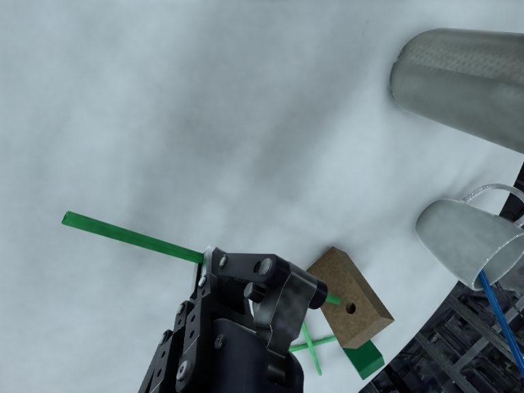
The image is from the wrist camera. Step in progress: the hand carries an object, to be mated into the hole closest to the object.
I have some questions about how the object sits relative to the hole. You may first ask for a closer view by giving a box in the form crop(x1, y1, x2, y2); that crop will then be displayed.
crop(300, 240, 400, 340)
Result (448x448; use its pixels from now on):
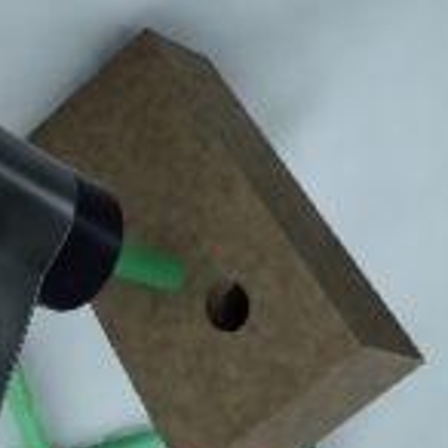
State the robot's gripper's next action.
Shift the object 4 mm toward the bottom of the picture and 9 mm toward the viewer. Then slide it straight in.
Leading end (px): (171, 273)
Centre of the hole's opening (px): (226, 305)
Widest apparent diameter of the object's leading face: 33 px
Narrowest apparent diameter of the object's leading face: 28 px
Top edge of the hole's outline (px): (230, 279)
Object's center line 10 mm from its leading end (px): (147, 266)
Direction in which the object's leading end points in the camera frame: [0.70, 0.38, 0.60]
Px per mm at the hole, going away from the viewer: 4.1
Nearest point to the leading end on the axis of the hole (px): (204, 299)
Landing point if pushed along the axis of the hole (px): (194, 279)
